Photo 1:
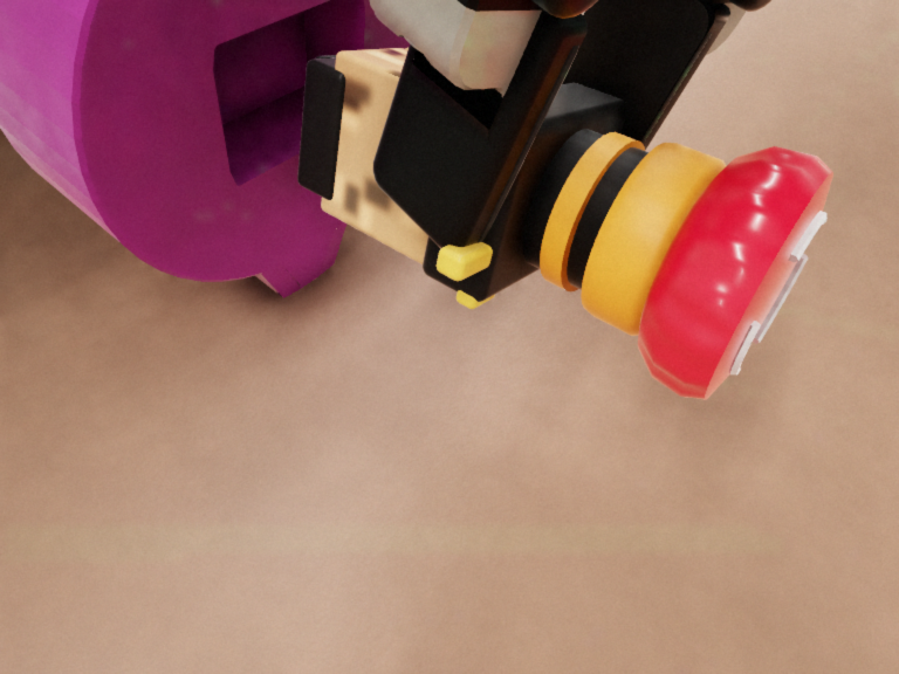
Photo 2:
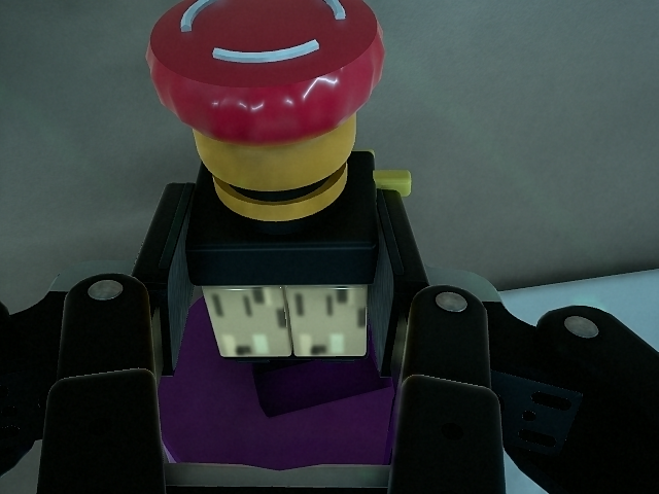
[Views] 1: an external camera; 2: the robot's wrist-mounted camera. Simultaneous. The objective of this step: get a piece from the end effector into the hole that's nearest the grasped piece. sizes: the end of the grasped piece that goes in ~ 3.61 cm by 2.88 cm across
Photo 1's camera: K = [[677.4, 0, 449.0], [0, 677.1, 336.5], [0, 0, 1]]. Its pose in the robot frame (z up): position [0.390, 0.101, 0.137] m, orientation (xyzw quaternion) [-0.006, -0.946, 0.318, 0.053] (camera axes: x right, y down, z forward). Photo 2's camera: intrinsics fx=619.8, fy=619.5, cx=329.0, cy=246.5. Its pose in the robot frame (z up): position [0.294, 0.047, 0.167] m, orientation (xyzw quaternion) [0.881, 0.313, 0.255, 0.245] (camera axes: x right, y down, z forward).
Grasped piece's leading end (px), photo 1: (362, 112)
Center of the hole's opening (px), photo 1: (298, 89)
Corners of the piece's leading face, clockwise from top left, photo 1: (300, 55), (427, 48), (409, 154), (291, 182)
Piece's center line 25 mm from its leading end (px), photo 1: (463, 156)
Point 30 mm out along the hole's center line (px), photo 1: (410, 159)
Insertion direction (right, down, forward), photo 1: [-0.76, -0.55, 0.33]
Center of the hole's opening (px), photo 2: (319, 357)
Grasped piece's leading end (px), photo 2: (297, 326)
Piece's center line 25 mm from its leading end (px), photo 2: (290, 261)
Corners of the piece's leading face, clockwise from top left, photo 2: (235, 292), (365, 291), (367, 364), (224, 364)
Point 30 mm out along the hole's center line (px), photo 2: (313, 275)
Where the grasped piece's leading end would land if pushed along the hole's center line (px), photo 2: (301, 359)
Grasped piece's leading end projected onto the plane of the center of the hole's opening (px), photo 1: (317, 83)

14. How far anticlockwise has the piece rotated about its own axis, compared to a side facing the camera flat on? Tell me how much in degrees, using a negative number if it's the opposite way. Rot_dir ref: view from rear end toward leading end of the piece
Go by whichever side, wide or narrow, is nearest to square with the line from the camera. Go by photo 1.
21

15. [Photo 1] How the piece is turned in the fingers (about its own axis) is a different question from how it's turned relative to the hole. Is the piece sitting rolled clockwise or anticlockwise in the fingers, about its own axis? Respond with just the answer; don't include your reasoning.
Clockwise

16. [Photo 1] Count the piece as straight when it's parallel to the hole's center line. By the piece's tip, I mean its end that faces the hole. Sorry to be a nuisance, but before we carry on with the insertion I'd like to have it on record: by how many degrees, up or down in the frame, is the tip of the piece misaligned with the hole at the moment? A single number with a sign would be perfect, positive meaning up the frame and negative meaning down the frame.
-6°

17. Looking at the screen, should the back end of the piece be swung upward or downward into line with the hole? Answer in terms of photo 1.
downward

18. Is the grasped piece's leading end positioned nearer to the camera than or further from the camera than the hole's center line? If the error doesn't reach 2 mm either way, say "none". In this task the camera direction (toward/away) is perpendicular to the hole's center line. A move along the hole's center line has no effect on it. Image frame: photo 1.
Further

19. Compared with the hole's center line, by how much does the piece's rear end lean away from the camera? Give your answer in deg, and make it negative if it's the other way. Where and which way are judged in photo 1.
-4

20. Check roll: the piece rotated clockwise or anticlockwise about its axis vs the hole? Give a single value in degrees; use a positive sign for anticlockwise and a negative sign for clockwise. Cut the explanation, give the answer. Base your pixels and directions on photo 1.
-17

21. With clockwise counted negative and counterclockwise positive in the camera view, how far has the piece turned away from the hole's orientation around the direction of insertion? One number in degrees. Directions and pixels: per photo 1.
-17°

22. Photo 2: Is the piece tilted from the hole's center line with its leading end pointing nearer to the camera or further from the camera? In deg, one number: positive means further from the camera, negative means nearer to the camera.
7

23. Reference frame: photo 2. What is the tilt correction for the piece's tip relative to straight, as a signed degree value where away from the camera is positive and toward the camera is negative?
-7°

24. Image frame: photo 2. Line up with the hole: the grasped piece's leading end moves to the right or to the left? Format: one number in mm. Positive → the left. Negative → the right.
-5.1

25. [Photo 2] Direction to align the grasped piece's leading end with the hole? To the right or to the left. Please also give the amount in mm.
5.1 mm right
